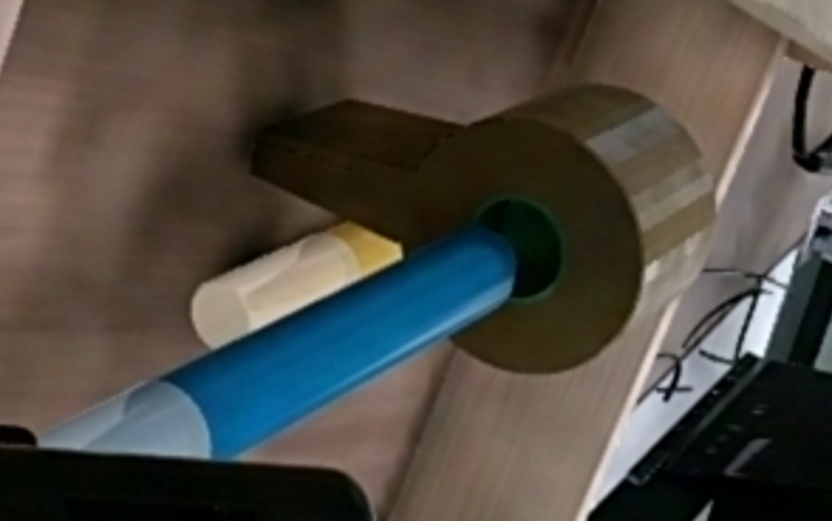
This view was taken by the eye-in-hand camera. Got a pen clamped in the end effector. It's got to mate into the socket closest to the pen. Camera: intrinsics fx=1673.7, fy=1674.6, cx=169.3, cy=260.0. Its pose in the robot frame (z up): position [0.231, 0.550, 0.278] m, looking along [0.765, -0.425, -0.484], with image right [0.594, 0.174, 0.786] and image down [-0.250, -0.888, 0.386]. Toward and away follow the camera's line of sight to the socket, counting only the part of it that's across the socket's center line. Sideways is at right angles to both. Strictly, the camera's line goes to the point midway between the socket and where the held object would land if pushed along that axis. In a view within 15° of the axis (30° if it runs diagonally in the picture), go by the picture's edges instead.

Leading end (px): (486, 262)
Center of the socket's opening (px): (515, 248)
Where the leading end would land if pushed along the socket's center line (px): (493, 258)
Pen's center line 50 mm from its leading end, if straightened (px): (338, 344)
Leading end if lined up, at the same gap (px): (508, 252)

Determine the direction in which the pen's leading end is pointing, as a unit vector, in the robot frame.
[1.00, 0.01, 0.02]

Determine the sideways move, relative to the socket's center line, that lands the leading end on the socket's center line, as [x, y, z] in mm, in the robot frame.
[0.0, 3.3, 3.3]

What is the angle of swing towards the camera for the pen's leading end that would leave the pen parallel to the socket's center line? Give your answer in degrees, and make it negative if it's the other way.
-1

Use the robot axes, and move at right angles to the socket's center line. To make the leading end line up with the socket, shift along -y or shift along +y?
+y

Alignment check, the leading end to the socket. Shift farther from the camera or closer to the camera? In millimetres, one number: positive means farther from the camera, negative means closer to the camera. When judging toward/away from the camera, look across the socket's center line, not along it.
-4.7

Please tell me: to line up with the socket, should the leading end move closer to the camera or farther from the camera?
Closer

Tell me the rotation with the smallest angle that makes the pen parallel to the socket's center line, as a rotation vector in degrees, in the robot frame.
[0, 1, 0]
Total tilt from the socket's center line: 1 deg
